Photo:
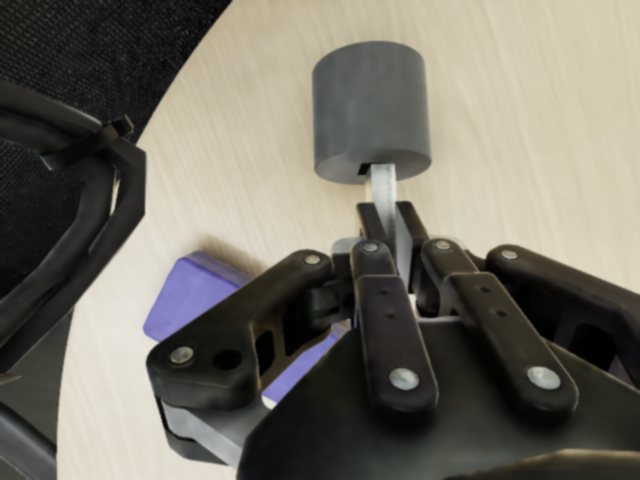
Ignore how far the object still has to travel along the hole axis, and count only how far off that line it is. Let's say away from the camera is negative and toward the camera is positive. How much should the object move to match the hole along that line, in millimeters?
-8 mm
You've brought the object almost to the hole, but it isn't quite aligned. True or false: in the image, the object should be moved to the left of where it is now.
True
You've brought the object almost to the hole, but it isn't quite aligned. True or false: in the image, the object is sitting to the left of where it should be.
False
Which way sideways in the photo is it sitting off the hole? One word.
right
